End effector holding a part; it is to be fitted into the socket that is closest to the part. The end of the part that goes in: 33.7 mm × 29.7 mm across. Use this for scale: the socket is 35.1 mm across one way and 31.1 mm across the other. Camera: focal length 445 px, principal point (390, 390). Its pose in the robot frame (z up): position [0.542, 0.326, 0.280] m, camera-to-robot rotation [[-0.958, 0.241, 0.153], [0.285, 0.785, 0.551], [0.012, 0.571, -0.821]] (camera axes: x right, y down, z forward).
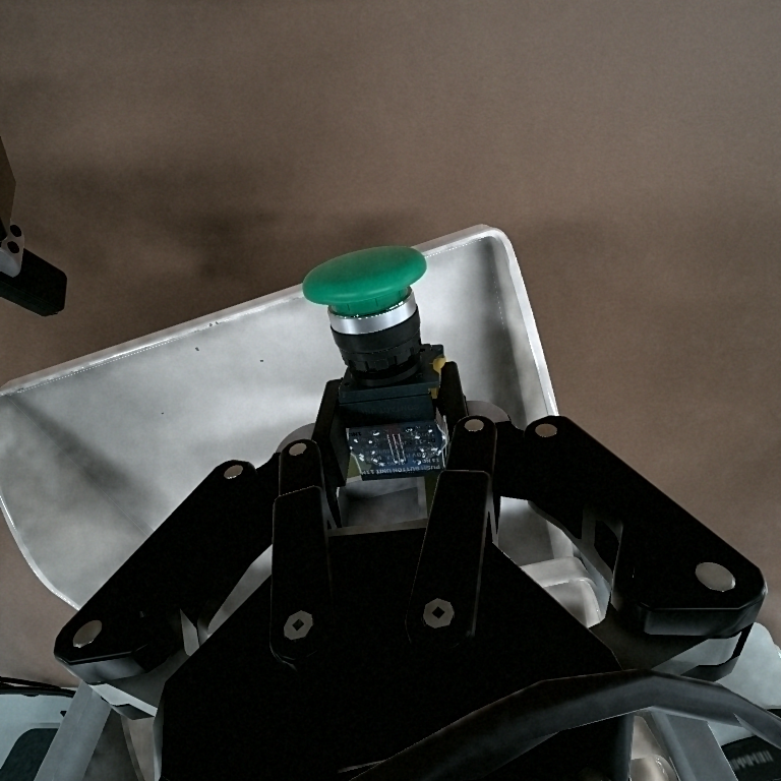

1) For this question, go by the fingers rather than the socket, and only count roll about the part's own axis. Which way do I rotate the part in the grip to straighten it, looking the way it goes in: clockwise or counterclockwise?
counterclockwise

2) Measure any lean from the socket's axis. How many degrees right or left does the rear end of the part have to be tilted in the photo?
8° left.

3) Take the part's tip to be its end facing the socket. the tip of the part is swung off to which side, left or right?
left

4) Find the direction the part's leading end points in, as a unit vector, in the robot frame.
[0.09, 0.99, 0.06]

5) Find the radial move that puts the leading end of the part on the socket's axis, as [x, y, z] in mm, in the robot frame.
[17.2, 0.8, 11.6]

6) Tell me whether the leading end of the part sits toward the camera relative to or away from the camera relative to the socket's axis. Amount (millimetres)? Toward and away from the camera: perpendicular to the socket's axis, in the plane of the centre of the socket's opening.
Away, 5.7 mm

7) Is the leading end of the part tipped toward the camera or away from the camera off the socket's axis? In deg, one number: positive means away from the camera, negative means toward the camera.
-1

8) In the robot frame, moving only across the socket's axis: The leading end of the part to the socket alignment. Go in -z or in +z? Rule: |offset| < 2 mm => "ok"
+z

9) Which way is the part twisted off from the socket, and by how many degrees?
Clockwise, 5°

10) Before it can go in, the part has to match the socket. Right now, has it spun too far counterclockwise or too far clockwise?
clockwise

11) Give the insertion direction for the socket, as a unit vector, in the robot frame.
[-0.05, 1.00, 0.00]
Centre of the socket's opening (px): (376, 503)
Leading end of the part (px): (406, 452)
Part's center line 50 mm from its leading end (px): (380, 342)
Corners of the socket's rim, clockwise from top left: (339, 485), (416, 466), (420, 526), (331, 546)
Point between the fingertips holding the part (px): (395, 390)
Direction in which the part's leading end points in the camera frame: [0.20, 0.83, 0.51]
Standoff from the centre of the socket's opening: 11.8 mm
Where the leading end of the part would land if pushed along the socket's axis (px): (415, 472)
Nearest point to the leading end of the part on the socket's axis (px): (365, 484)
